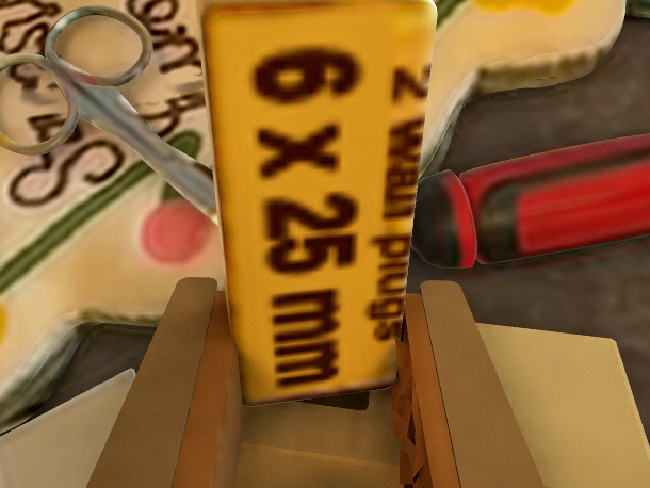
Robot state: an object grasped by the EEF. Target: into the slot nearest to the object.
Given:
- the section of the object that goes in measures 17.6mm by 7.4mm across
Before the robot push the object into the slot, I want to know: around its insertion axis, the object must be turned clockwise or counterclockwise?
Clockwise
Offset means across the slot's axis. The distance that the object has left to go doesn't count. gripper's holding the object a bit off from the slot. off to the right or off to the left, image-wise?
to the right
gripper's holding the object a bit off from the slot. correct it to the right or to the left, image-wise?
to the left
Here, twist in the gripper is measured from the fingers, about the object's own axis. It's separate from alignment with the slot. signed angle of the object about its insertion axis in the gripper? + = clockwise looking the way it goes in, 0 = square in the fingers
-11.1°
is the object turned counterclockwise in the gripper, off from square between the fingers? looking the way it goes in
yes
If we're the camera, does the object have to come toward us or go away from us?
away from us
